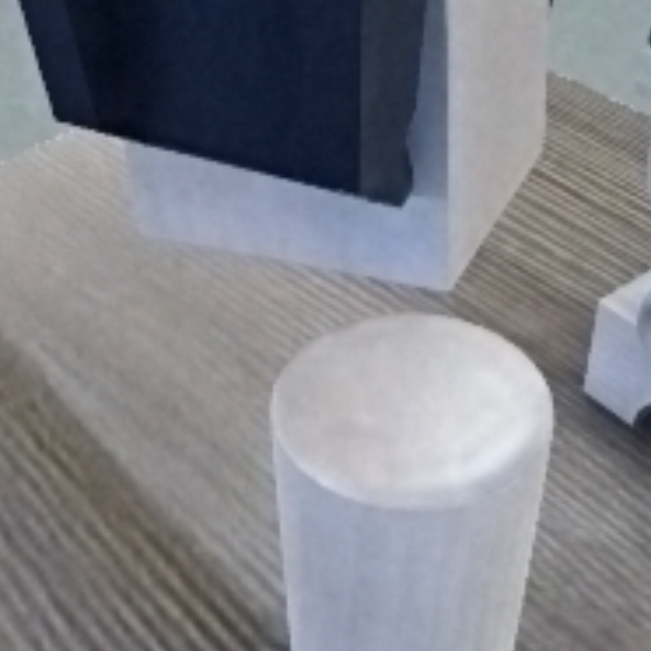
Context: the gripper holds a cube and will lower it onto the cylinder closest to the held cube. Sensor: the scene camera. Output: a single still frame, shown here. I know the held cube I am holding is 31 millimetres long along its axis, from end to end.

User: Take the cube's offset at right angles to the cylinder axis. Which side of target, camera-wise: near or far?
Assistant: Far.
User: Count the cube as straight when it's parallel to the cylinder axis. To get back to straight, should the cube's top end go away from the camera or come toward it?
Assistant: Toward
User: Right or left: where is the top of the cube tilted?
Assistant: left
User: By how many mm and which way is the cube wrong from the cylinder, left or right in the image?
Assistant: 6.1 mm left
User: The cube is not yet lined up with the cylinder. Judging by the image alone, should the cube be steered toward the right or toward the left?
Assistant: Toward the right
